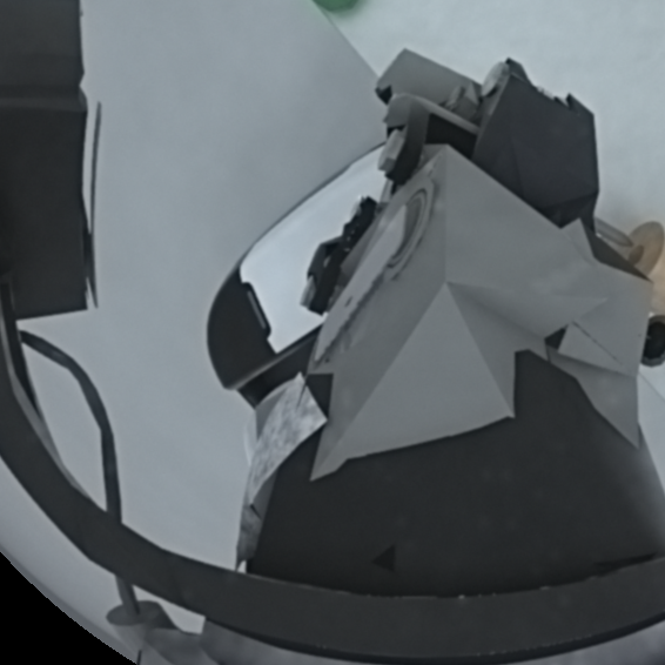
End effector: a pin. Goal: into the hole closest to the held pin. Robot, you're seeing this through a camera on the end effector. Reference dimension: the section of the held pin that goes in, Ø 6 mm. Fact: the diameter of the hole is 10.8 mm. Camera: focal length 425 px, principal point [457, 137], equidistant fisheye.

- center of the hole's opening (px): [635, 255]
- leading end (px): [632, 245]
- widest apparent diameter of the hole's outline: 24 px
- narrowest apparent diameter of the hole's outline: 12 px
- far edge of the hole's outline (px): [630, 252]
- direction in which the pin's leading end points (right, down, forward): [0.85, 0.50, 0.16]
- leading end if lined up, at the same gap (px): [630, 252]
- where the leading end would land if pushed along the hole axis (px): [637, 249]
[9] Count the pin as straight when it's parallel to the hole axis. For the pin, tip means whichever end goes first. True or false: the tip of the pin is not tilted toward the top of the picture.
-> False
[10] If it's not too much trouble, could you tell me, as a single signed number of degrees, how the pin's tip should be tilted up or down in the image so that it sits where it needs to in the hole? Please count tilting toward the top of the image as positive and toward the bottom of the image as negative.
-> -3.3°
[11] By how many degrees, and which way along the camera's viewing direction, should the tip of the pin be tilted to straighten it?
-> 6.5° toward the camera
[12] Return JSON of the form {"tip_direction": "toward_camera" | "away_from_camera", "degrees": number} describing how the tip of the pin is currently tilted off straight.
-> {"tip_direction": "away_from_camera", "degrees": 6.5}
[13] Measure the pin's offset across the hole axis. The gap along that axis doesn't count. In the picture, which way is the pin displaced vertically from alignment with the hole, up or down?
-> Up
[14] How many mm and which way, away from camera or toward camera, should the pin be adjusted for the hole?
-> 2.0 mm toward the camera.
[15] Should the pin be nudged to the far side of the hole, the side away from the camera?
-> No
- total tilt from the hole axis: 7.3 degrees
